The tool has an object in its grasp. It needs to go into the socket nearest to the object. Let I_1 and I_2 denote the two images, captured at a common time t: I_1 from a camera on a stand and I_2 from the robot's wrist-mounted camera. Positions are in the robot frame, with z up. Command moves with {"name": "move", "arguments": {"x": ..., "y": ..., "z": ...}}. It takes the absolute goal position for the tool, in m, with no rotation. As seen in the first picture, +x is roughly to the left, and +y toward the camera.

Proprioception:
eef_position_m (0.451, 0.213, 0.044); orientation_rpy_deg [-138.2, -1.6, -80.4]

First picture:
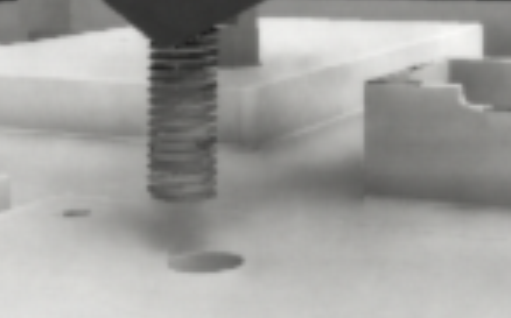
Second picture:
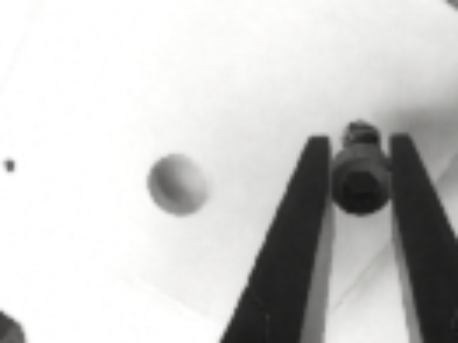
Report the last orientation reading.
[-138.2, -1.6, -80.4]
